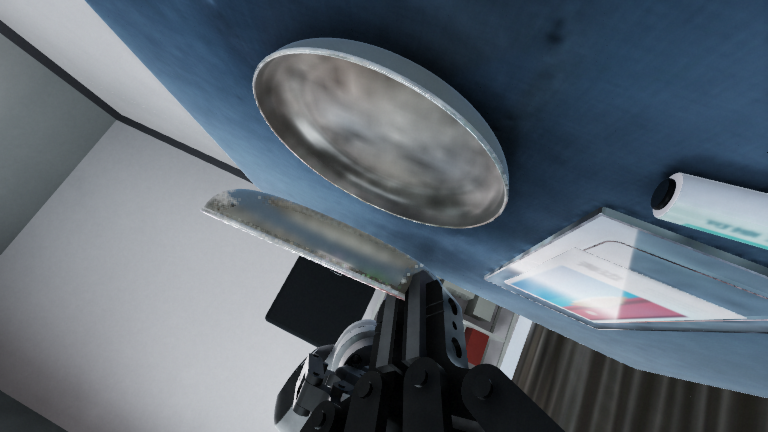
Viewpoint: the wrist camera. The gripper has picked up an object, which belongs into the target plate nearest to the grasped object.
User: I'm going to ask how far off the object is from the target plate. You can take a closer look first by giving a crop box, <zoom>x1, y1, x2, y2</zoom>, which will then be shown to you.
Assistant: <zoom>150, 0, 570, 420</zoom>
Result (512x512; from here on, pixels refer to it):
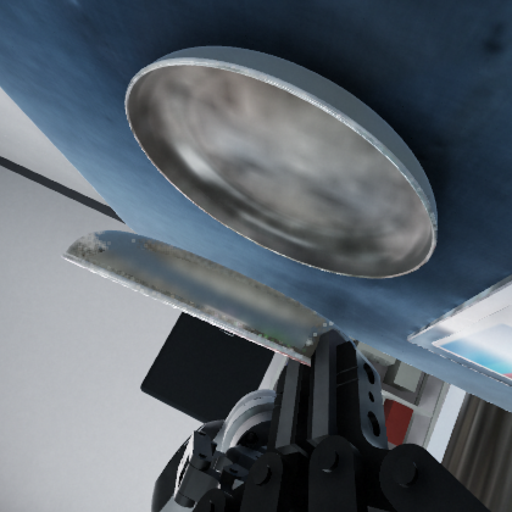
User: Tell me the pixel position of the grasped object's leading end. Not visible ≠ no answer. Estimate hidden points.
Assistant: [233, 286]
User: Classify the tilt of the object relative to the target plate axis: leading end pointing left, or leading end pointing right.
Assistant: left
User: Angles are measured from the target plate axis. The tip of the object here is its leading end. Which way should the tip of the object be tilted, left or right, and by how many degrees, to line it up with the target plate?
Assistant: Right, 3.1 degrees
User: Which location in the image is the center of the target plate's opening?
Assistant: [273, 199]
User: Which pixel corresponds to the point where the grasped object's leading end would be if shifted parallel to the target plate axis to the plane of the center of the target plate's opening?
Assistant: [268, 220]
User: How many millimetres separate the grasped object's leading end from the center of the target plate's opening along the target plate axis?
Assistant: 36.8 mm
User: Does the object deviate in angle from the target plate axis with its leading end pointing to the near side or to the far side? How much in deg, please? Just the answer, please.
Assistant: near side, 3.8°
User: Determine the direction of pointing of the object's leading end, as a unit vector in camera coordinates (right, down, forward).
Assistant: [0.39, -0.90, 0.21]
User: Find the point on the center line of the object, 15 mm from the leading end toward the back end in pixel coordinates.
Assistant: [219, 316]
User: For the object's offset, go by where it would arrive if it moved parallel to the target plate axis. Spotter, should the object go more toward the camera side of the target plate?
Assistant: Yes
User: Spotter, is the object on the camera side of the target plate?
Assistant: No
